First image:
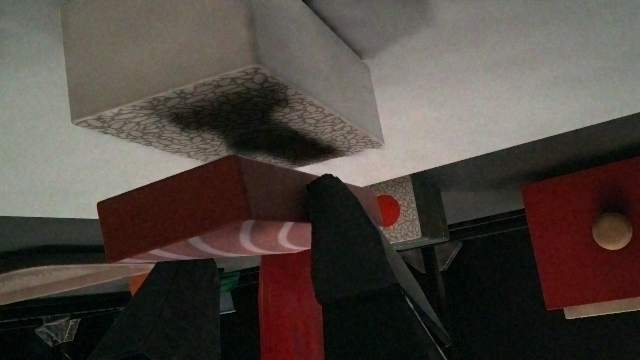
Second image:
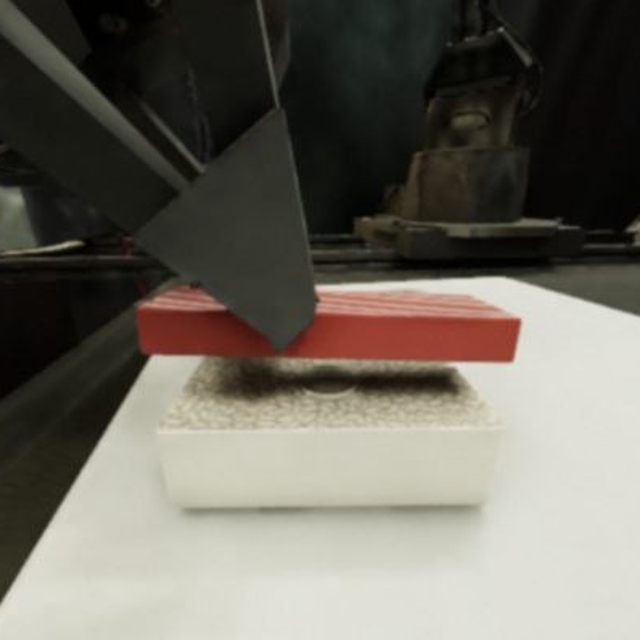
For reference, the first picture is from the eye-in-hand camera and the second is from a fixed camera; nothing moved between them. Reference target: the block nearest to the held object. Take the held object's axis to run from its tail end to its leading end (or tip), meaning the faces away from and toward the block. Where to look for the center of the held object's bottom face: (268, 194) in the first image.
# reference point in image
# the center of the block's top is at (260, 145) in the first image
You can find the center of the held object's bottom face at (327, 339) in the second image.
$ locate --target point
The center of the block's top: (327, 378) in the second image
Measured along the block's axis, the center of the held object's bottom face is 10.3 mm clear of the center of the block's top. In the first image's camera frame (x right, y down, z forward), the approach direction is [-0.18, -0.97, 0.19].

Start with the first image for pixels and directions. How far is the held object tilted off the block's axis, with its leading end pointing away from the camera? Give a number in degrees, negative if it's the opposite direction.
0
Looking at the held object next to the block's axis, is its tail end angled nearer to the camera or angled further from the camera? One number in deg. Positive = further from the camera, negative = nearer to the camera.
0
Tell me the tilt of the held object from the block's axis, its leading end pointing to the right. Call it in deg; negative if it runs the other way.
-4
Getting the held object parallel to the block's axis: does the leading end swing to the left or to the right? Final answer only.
Right
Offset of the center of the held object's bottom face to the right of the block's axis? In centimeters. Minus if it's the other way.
0.0
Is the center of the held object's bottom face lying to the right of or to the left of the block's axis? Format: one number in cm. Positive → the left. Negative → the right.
0.0
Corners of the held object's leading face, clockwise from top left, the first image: (90, 203), (234, 152), (375, 189), (286, 217)
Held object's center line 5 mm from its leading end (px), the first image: (274, 218)
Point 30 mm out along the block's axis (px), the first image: (285, 293)
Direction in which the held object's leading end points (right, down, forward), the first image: [-0.25, -0.95, 0.17]
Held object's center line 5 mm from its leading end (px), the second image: (328, 319)
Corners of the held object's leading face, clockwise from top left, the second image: (137, 356), (183, 321), (462, 328), (518, 364)
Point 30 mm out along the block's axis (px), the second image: (328, 255)
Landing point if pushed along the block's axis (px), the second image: (327, 378)
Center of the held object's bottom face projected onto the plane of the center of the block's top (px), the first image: (260, 145)
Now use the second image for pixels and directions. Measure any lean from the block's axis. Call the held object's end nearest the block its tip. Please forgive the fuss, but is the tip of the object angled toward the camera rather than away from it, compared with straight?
Yes
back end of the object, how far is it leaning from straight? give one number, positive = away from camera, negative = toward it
+4°
